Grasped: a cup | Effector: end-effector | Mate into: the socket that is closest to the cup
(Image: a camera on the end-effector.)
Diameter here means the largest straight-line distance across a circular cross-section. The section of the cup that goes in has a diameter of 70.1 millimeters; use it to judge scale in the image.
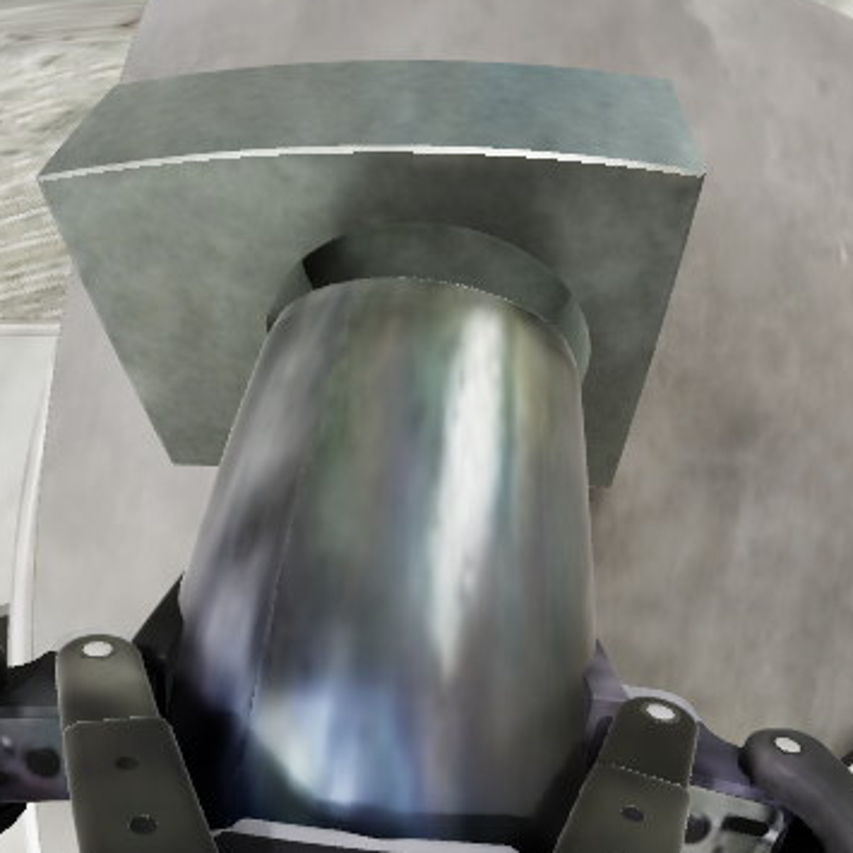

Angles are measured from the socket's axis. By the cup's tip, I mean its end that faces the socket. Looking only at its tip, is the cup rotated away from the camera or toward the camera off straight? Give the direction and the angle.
Toward the camera, 18.6°
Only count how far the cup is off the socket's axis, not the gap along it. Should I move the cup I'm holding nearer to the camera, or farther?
I should move it farther.
